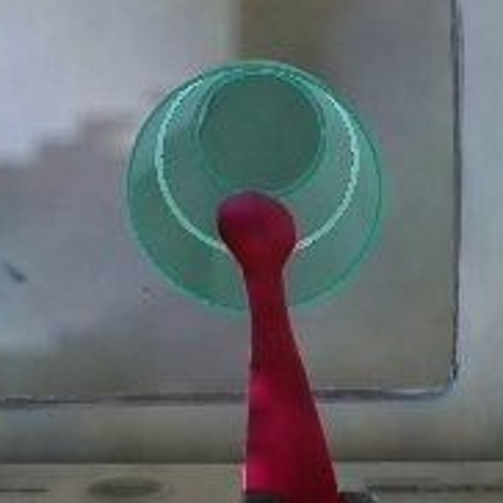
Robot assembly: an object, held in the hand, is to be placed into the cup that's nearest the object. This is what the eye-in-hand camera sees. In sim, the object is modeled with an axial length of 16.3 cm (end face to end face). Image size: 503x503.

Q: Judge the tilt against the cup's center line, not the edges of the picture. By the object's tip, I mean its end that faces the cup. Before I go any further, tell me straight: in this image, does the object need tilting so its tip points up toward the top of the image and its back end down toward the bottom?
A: No
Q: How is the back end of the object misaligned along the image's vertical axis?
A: Tilted down
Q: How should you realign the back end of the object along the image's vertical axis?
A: Tilt it up
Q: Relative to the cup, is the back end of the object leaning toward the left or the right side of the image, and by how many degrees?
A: Toward the right side, 5 degrees
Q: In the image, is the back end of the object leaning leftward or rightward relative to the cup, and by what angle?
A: Rightward, 5°
